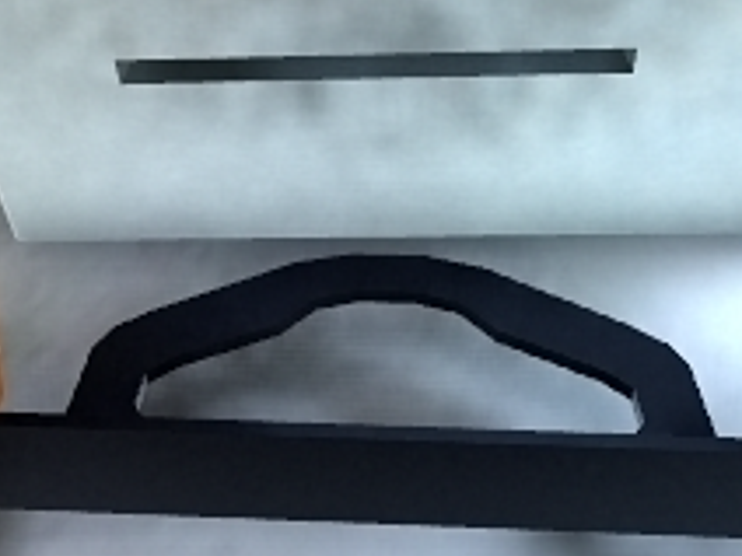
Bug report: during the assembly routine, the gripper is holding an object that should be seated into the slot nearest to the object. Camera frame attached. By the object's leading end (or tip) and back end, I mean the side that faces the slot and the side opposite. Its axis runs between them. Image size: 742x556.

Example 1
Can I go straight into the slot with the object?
Not yet. Tilt the object's back end 4.9 degrees to the far side, pivoting on its leading end. Twist it 2.4 degrees counterclockwise, as seen from its back end. Move the object 1.9 mm left and 14.1 mm to the near side. Then guide it straight in.
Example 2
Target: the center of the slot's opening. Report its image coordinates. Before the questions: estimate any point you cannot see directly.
(371, 66)
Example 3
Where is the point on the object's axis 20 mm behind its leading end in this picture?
(385, 430)
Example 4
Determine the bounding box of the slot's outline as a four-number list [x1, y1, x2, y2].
[114, 47, 637, 84]
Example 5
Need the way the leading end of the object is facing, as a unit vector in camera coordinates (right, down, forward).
[0.05, -0.53, 0.85]
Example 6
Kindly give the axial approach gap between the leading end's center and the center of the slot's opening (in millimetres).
12.8 mm
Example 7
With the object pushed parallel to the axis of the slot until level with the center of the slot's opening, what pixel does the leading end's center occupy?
(388, 175)
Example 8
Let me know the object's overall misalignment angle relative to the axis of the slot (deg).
4.9 degrees
